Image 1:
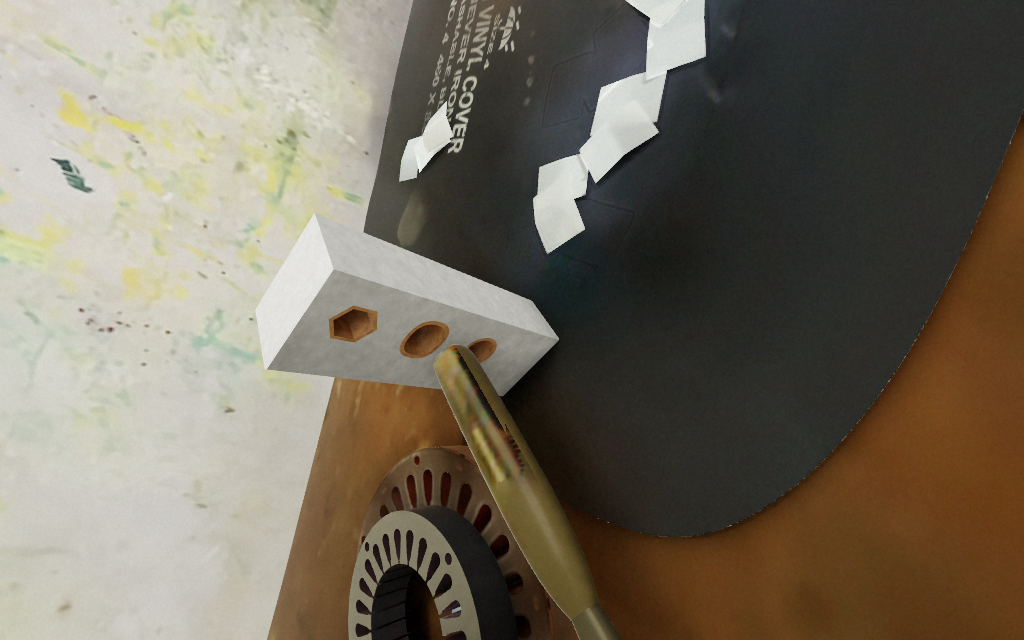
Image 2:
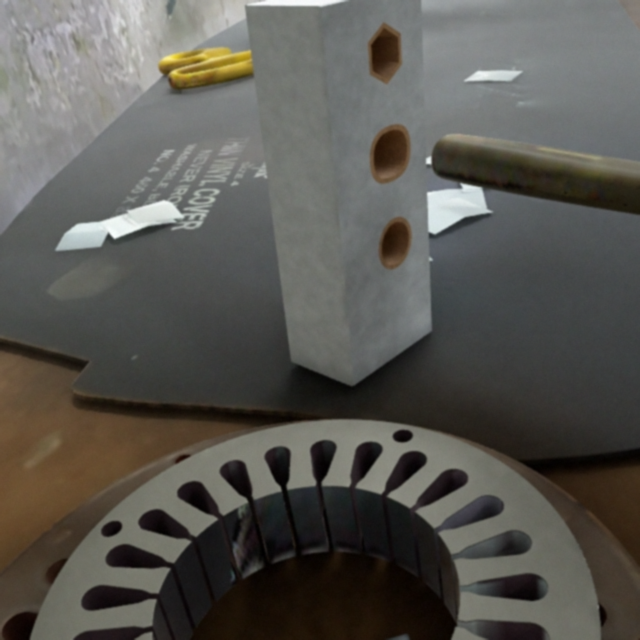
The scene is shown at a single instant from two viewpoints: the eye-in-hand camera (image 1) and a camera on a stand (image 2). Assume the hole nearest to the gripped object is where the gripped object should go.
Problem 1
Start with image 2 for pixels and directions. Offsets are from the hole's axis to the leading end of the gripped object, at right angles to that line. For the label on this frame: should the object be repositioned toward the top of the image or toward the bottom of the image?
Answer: Bottom

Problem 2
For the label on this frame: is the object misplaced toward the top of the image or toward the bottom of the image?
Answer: Top

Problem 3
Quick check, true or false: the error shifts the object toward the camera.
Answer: False

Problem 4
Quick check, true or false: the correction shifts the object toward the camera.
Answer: True

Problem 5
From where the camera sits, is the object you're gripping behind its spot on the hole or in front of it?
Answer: Behind
